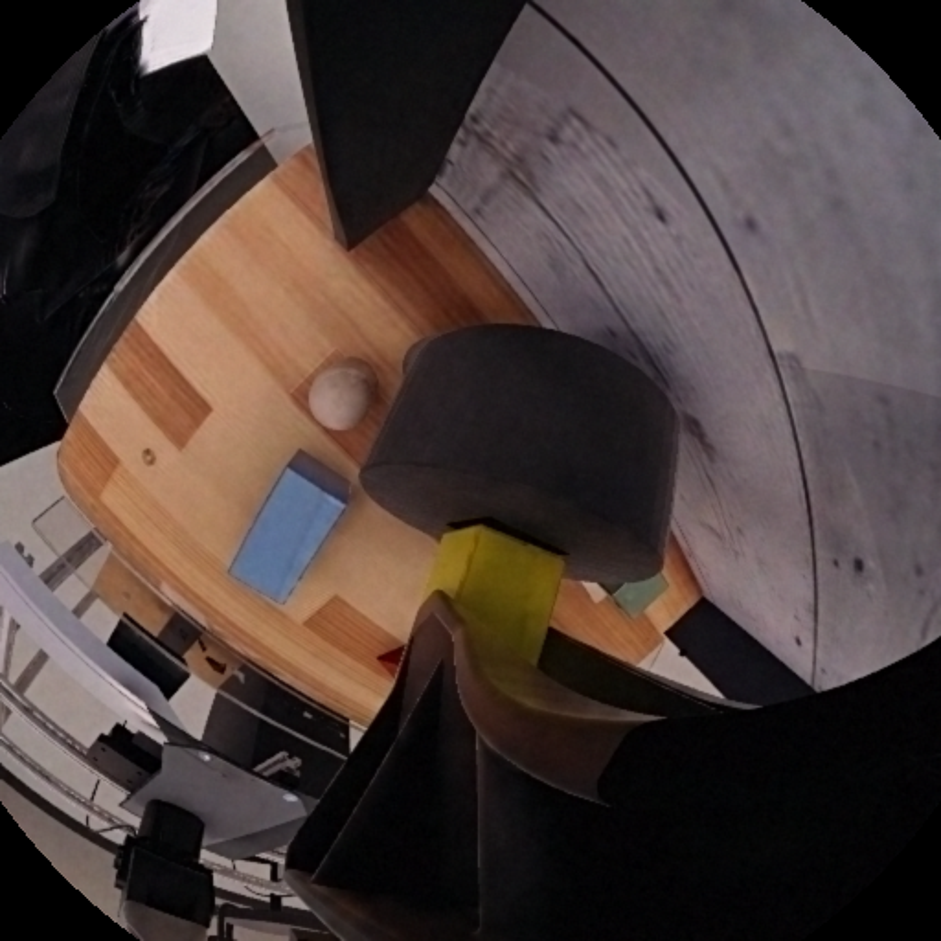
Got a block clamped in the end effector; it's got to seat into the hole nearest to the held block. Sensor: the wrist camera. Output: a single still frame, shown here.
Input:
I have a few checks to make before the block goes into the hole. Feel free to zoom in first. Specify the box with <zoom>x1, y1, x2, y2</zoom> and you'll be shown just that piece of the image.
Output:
<zoom>380, 440, 620, 680</zoom>
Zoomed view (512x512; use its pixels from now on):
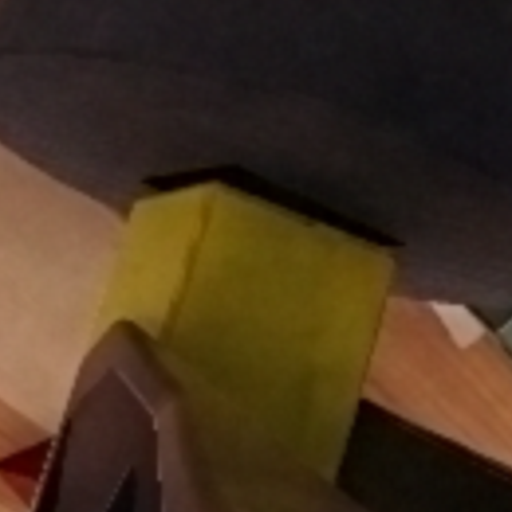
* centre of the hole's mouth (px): [267, 212]
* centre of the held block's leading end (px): [261, 223]
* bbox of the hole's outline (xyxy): [137, 163, 410, 247]
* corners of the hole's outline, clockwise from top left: [137, 179], [234, 163], [410, 245], [290, 247]
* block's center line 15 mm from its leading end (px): [230, 325]
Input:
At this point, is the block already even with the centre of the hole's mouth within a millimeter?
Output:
no
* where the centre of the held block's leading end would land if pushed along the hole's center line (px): [267, 204]
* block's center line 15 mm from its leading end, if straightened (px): [227, 324]
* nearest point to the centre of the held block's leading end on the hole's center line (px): [261, 231]
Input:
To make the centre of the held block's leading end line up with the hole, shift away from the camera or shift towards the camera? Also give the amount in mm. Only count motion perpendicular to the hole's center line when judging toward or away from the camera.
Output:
Can't tell exactly from this view: probably between 5 mm towards and 7 mm away. A closer look or another angle would help.
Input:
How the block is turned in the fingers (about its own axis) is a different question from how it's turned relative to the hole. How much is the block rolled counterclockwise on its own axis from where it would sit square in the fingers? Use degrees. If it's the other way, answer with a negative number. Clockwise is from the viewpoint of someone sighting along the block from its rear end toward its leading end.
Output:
0.5
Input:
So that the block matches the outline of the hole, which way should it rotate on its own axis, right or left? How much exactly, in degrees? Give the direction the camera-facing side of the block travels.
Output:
4.8 degrees right
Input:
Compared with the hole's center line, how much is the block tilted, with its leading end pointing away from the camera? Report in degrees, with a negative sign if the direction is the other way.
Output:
-0.4
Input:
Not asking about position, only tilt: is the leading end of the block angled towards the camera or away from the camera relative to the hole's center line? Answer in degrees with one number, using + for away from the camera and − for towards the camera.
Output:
-0.4
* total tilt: 1.2 degrees
